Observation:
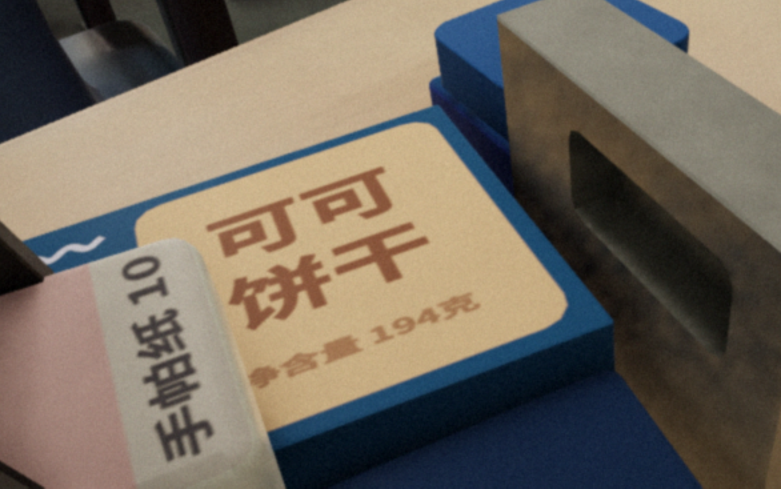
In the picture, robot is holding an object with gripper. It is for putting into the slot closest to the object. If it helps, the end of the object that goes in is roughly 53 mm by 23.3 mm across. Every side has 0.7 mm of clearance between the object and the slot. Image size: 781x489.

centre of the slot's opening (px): (640, 236)
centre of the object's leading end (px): (241, 364)
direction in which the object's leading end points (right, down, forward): [0.91, -0.35, 0.21]
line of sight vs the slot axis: 65°
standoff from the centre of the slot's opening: 81.1 mm
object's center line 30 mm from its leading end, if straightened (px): (67, 436)
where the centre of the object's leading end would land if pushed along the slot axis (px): (641, 199)
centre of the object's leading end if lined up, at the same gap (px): (256, 399)

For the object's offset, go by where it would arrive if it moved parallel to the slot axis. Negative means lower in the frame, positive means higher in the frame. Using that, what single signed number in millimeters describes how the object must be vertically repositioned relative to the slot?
-6.7 mm

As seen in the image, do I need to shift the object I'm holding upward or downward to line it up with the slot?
downward

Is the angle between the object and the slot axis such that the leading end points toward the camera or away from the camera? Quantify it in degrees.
toward, 1°

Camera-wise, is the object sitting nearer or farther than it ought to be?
nearer

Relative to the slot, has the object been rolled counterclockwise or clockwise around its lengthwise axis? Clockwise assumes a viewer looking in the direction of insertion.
clockwise
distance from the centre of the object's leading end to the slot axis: 9.7 mm
